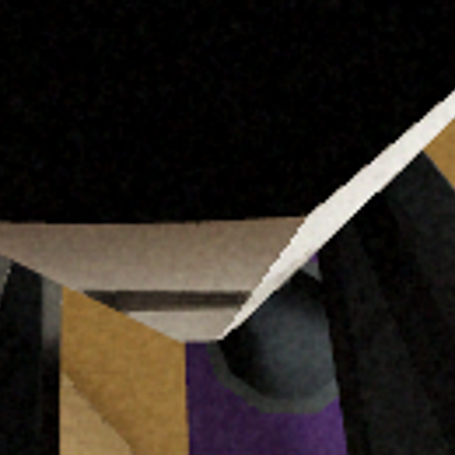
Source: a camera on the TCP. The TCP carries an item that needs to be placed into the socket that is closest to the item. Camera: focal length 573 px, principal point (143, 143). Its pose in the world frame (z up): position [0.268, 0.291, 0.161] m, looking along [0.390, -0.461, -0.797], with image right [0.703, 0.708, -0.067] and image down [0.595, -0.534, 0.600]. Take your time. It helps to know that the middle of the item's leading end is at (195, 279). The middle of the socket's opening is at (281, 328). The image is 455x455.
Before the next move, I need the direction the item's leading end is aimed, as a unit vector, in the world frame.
[0.64, -0.54, -0.54]
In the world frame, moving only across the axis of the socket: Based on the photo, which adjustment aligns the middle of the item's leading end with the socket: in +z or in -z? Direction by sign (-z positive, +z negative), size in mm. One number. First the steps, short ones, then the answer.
Move right ≈ 23.3 mm, along [0.58, 0.81, 0.01]
Move down in the image ≈ 13.9 mm, along [0.35, -0.26, 0.90]
z: 23.3 × 0.01 + 13.9 × 0.9 = 12.7 mm
Answer: -12.7
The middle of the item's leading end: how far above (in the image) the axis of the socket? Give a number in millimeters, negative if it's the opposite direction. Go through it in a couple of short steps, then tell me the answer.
Leading end at (195, 279), socket at (281, 328)
Gap along the axis ≈ 4.8 mm
Pushed straight in, it lands at (197, 283)
Its miss has a component of 48.3 px up in the image
Scale that way ≈ 3.48 px/mm
Offset = 48.3 / 3.48 = 13.9 mm
Answer: +13.9
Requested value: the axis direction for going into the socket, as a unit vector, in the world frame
[0.73, -0.52, -0.44]
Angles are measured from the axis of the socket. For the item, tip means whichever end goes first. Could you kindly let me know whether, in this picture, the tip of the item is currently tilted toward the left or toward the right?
The tip is tilted toward the left.
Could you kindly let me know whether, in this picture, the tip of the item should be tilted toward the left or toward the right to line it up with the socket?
The tip should be tilted toward the right.
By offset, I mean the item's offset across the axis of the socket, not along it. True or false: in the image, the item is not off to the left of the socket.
False
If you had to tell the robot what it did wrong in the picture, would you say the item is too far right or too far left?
I'd say it's too far left.
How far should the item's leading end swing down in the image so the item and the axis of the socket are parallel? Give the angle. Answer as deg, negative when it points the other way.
+7
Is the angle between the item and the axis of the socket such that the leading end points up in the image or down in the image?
up
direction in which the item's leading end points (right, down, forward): [0.10, 0.34, 0.93]
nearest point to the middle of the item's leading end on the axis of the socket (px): (281, 325)
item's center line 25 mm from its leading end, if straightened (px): (186, 255)
